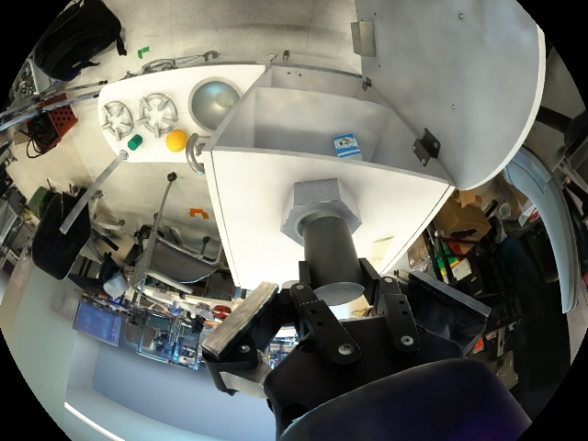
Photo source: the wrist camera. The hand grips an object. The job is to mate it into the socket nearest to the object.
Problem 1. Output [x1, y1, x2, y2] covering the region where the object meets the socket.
[240, 190, 380, 330]
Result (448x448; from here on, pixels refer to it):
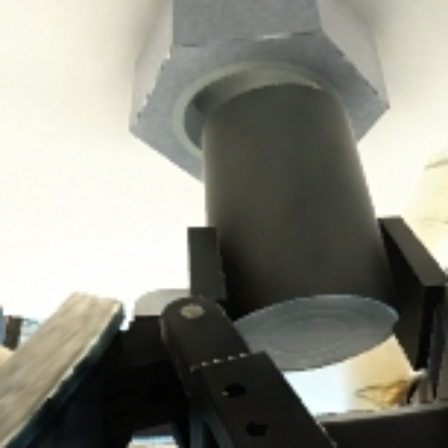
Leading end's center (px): [275, 134]
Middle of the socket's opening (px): [258, 121]
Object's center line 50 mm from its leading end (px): [301, 293]
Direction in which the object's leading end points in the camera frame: [-0.04, -0.72, 0.69]
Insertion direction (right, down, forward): [0.03, -0.76, 0.65]
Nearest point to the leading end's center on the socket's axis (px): [259, 140]
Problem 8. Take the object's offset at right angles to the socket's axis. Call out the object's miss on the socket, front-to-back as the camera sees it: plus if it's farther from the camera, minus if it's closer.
-2.4 mm
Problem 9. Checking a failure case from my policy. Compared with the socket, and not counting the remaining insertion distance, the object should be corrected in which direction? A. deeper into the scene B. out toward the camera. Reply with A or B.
A
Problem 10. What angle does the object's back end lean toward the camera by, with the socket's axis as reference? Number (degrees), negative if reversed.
+2
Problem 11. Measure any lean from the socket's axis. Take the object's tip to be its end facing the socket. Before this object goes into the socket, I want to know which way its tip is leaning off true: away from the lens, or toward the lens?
Away from the lens
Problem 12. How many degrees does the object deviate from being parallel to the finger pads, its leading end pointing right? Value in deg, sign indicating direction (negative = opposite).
-1
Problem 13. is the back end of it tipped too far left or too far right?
right
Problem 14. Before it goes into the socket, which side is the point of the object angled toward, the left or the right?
It's angled toward the left.
